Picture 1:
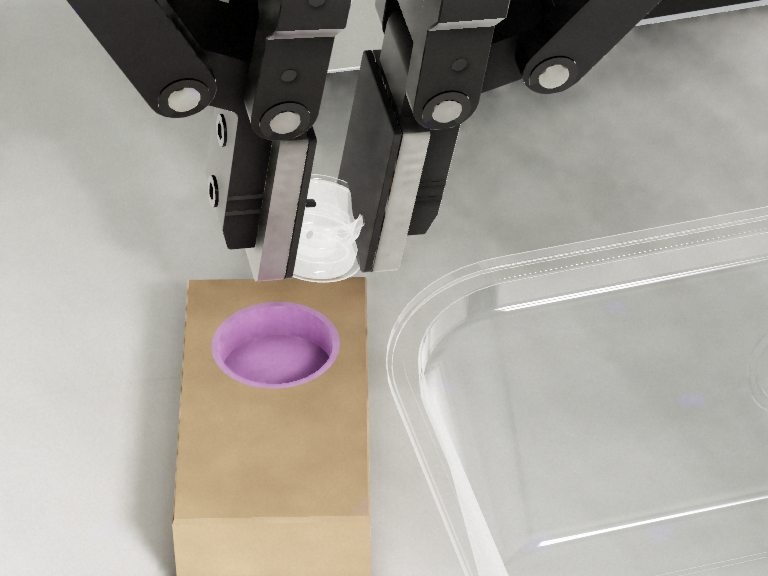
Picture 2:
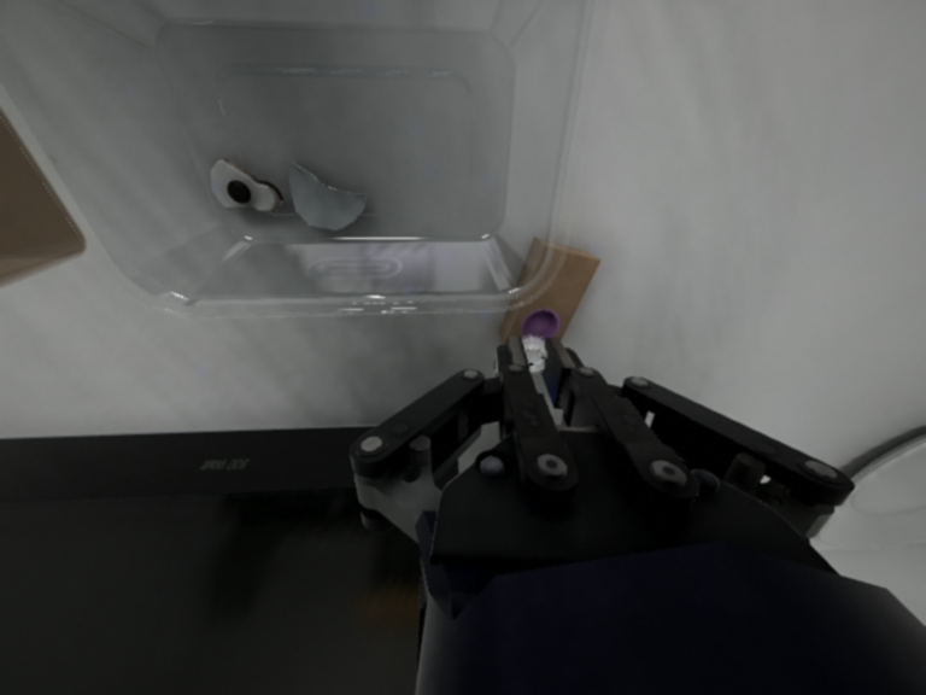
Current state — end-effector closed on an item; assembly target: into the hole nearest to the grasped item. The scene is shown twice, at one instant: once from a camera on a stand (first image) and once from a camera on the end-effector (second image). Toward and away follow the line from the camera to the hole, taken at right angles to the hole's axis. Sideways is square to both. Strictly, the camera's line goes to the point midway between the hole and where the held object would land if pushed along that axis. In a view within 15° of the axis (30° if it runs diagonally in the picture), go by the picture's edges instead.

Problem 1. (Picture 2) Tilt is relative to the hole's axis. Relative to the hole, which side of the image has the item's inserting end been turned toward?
Right
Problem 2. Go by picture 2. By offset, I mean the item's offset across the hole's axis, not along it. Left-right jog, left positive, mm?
-9.9 mm
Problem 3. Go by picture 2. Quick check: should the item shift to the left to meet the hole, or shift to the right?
It should shift to the right.
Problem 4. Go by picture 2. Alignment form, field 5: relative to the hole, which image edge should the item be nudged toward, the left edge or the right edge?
Right edge
